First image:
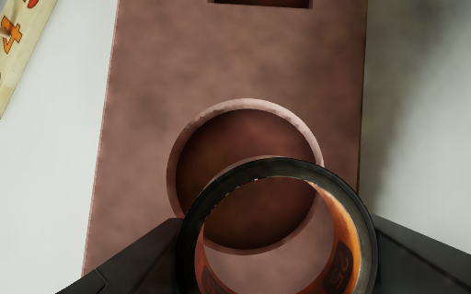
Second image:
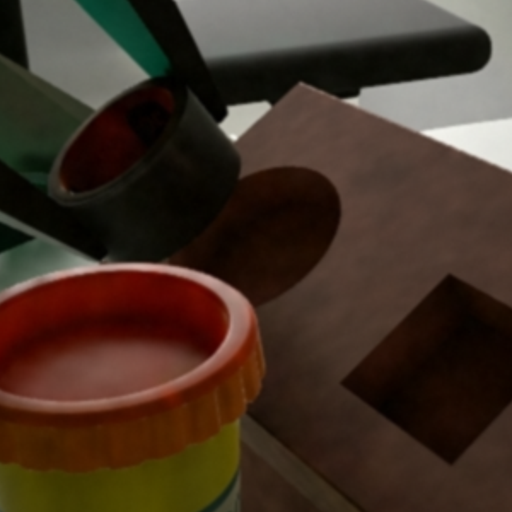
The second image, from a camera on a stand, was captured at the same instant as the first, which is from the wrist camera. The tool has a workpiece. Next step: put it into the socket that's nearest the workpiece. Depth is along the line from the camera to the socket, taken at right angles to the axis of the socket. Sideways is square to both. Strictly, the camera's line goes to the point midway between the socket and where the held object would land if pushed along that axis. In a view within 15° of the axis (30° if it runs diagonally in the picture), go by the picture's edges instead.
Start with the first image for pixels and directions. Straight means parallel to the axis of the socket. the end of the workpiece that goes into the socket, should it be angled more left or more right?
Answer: right
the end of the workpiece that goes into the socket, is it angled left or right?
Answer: left
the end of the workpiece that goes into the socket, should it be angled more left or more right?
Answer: right
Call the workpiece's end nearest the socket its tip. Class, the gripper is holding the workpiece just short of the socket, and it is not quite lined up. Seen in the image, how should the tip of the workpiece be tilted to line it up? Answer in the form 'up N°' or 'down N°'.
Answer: down 7°
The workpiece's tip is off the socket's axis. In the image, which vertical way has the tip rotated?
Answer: Up
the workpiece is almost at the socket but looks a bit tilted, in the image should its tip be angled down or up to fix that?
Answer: its tip should be angled down.
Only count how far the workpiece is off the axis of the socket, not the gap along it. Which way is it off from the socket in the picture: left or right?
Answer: Right
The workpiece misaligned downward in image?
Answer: Yes
